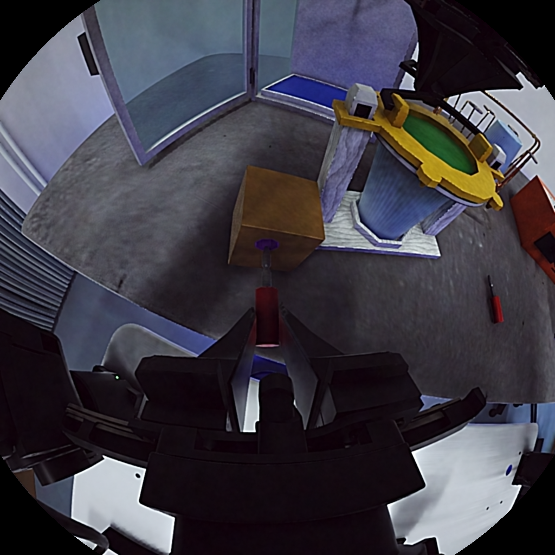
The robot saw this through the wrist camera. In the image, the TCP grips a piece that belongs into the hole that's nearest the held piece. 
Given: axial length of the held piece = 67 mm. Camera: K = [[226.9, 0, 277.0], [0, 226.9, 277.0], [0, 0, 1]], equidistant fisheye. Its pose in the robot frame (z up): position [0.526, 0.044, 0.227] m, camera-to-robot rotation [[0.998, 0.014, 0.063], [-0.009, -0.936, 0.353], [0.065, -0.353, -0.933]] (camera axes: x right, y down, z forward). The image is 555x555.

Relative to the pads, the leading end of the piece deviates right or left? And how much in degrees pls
0°

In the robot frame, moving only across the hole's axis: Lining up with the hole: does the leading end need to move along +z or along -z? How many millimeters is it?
-z, 1.8 mm

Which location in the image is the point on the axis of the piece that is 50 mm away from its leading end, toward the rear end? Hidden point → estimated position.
[266, 317]

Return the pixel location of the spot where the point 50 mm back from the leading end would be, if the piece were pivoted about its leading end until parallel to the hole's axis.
[265, 318]

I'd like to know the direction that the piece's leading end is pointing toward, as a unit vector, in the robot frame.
[-0.02, 1.00, -0.04]

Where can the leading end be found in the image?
[266, 246]

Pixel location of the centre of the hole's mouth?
[266, 244]

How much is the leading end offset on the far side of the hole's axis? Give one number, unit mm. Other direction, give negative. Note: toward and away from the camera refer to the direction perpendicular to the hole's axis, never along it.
-1.8

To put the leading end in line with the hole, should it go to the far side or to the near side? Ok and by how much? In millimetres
far side, 1.8 mm

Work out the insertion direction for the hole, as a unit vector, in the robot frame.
[0.00, 1.00, 0.00]

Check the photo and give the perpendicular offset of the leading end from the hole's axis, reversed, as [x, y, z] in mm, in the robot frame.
[0.4, 0.0, -1.8]

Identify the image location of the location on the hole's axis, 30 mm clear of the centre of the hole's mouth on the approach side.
[266, 285]

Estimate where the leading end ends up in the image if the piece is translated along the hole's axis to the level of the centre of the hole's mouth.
[266, 243]

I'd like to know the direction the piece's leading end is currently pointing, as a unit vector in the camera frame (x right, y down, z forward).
[-0.03, -0.92, 0.39]

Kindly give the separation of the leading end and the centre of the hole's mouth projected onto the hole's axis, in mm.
2.4 mm
